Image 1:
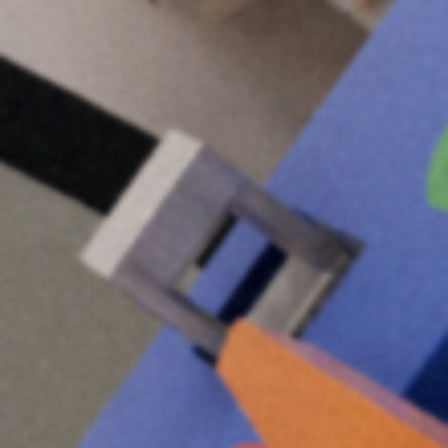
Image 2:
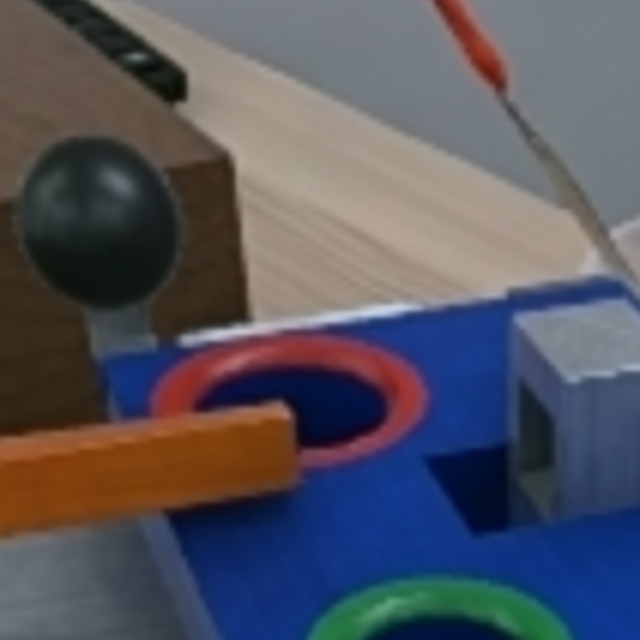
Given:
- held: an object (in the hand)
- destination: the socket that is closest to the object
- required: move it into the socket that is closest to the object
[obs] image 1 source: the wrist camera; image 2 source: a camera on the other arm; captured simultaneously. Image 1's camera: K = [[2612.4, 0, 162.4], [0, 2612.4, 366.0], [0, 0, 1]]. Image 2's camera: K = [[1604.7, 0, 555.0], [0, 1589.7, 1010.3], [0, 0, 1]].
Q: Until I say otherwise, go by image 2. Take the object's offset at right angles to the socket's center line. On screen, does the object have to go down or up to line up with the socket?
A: Down
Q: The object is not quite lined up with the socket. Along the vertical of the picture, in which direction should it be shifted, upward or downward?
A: Downward
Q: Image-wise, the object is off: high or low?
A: High
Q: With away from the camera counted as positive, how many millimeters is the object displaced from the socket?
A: 3.0 mm
